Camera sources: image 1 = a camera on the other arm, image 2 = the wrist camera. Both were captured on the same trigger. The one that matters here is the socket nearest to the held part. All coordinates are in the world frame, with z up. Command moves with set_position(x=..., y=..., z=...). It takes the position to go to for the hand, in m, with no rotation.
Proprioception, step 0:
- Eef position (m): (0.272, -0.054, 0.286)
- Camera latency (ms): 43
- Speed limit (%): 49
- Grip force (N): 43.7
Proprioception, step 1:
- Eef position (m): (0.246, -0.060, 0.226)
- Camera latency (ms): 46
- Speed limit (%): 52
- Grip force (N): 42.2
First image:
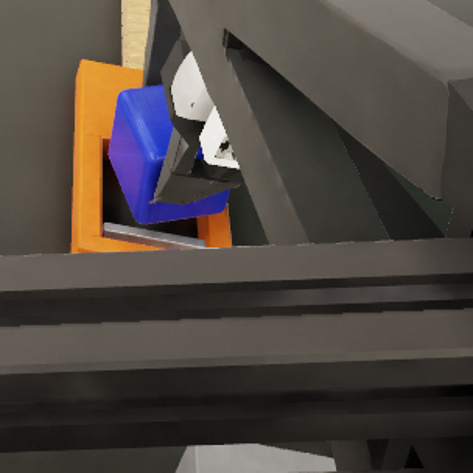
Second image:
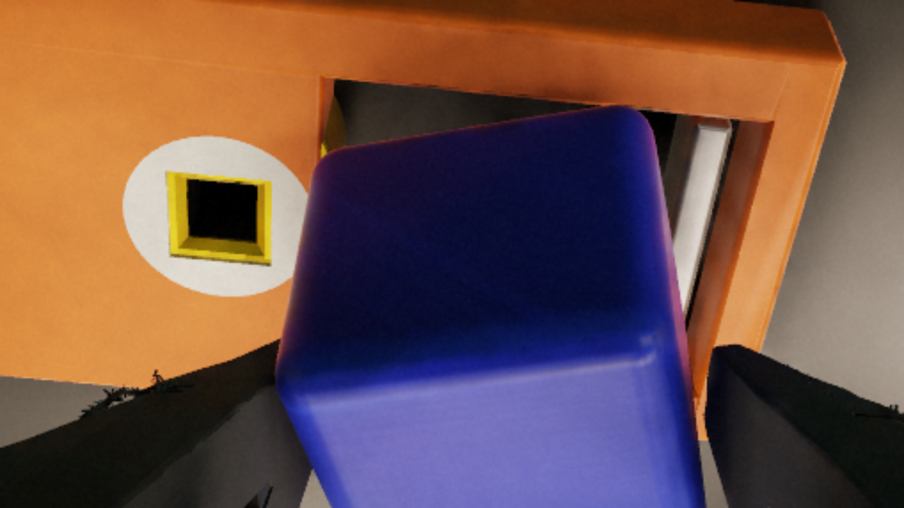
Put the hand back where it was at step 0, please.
set_position(x=0.272, y=-0.054, z=0.286)
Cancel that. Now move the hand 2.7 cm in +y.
set_position(x=0.246, y=-0.033, z=0.226)
